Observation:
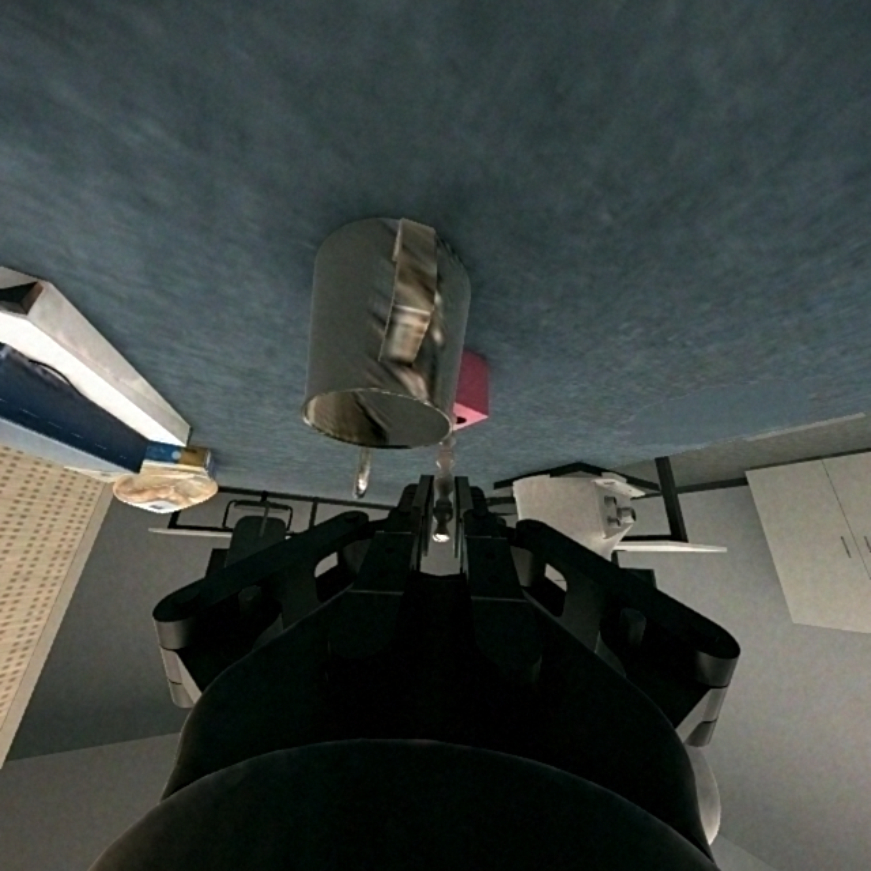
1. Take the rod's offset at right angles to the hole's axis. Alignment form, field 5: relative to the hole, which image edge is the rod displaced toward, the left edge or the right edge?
Left edge
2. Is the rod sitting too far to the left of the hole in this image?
Yes
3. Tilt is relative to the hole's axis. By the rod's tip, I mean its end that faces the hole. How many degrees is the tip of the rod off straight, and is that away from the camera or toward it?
19°, away from the camera
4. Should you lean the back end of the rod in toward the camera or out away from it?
away
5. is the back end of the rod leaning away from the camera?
no
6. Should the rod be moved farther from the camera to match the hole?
Yes
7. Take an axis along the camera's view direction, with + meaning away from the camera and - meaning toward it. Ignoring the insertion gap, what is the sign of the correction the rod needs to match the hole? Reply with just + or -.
+
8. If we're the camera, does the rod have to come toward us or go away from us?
away from us
